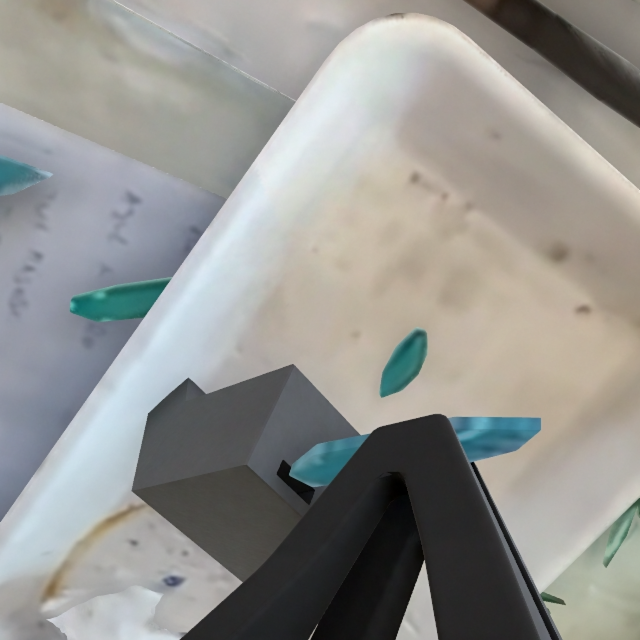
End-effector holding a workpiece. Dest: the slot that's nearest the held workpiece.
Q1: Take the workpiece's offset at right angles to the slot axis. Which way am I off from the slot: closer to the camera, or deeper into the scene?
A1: Closer to the camera.
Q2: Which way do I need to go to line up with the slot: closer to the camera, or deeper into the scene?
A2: Deeper into the scene.
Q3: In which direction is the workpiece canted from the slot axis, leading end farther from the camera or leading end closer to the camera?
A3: closer
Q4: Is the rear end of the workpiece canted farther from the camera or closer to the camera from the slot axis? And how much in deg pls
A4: 11 degrees farther
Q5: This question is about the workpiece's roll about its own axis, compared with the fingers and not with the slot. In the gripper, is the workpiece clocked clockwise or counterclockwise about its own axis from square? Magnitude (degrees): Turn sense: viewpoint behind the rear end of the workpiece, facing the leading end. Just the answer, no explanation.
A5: 0 degrees
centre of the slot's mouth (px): (296, 482)
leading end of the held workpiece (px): (292, 472)
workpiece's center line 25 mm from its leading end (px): (402, 451)
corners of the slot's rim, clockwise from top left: (282, 458), (315, 490), (309, 505), (276, 474)
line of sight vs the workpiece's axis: 56 degrees
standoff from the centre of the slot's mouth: 1.8 mm
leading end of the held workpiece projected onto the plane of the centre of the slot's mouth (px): (286, 473)
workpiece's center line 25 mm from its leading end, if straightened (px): (389, 452)
